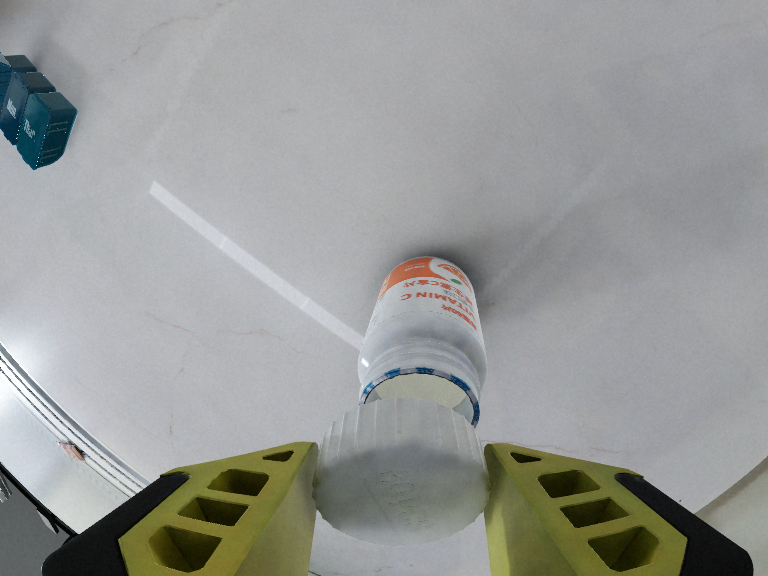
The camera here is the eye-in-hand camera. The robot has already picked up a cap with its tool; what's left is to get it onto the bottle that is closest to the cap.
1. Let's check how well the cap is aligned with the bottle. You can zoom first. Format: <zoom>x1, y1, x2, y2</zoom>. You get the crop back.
<zoom>230, 286, 520, 576</zoom>
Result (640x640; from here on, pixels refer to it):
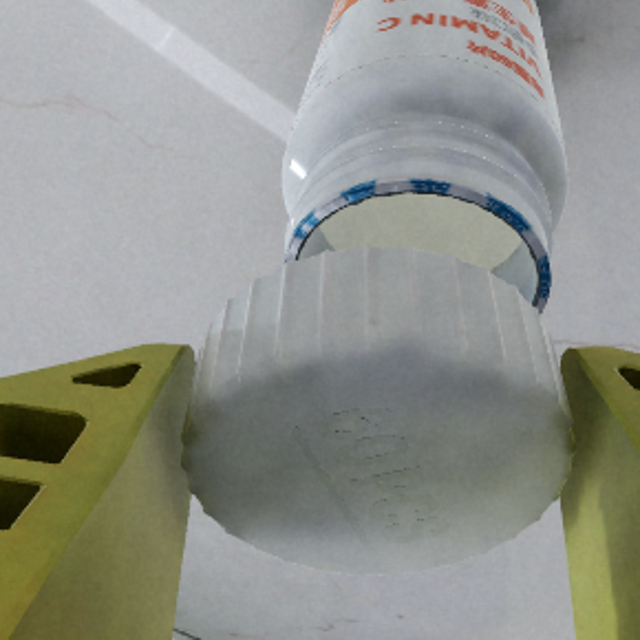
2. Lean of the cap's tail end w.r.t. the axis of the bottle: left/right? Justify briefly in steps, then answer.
Leading end at (376, 382)
10 mm back along its center line: (378, 446)
If it were straight, that would be at (367, 450)
The difference has a component of 10.0 px right
At about 9.21 px/mm, that's 10.0 / 9.21 = 1.1 mm
Its tail end leans asin(1.1 / 10) = 6° that way, so its leading end points left
Answer: Right
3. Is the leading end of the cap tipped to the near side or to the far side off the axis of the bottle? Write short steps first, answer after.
If it were straight, the cap would be seen about 51° from end-on
It's seen about 46° from end-on
Its tail end leans 51 - 46 = 5° to the near side, so its leading end points to the far side
Answer: Far side
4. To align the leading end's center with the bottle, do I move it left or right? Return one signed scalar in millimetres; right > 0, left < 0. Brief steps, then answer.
Leading end at (376, 382), bottle at (416, 288)
Gap along the axis ≈ 16.0 mm
Pushed straight on, it lands at (388, 290)
Its miss has a component of 27.6 px left
Scale that way ≈ 7.62 px/mm
Offset = 27.6 / 7.62 = 3.6 mm
Answer: 3.6
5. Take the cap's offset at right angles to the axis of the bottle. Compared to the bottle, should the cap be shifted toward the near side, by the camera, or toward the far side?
Toward the near side, 0.8 mm.
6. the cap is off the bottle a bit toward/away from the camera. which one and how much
away, 0.8 mm
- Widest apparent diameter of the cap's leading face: 355 px
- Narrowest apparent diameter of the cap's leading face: 242 px
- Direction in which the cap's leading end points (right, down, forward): [0.02, -0.35, 0.94]
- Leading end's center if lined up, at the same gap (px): (408, 381)
